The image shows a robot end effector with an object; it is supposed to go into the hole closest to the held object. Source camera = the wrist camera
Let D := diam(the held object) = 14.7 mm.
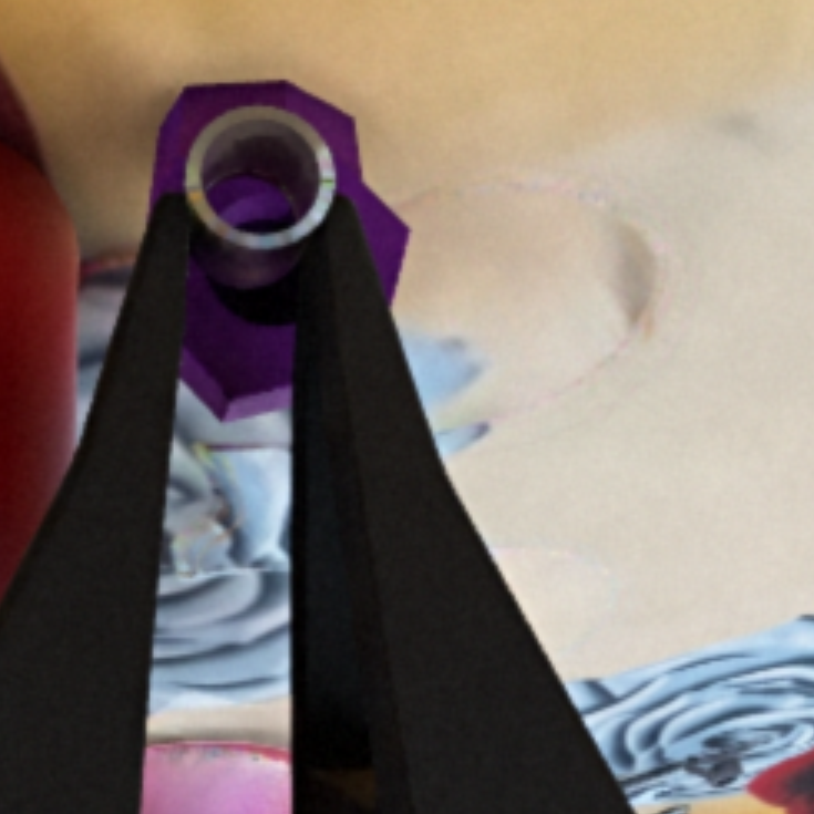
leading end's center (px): [245, 226]
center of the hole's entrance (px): [272, 258]
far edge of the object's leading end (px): [262, 168]
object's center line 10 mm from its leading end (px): [252, 203]
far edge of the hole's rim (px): [290, 195]
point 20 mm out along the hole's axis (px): [290, 207]
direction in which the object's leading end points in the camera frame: [-0.18, 0.26, 0.95]
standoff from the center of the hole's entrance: 0.010 m
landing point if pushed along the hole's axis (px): [239, 251]
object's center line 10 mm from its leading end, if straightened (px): [251, 198]
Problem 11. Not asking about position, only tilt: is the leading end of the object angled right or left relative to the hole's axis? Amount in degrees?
left, 1.2 deg
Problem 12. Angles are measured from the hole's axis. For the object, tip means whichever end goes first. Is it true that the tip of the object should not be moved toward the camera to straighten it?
No
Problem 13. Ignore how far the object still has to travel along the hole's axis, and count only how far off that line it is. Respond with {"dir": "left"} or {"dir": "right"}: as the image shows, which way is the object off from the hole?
{"dir": "left"}
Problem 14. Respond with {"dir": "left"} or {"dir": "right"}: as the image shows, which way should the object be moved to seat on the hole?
{"dir": "right"}
